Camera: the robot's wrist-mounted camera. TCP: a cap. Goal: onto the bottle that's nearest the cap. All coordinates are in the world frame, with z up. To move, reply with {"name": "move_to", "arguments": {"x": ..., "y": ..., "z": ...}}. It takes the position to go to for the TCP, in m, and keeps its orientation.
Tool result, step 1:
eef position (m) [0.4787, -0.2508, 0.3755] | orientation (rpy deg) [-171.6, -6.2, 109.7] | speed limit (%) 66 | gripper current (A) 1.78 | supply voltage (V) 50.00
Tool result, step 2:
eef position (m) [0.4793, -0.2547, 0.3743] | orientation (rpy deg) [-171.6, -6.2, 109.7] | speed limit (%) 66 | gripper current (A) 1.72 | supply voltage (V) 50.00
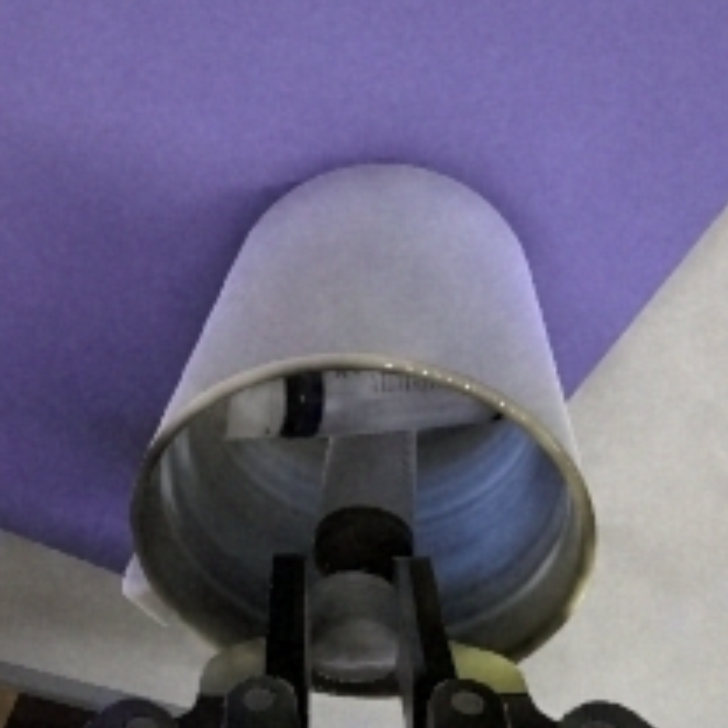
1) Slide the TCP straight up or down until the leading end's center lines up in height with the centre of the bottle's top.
{"name": "move_to", "arguments": {"x": 0.4793, "y": -0.2547, "z": 0.3695}}
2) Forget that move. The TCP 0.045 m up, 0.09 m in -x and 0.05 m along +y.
{"name": "move_to", "arguments": {"x": 0.3893, "y": -0.2047, "z": 0.4193}}
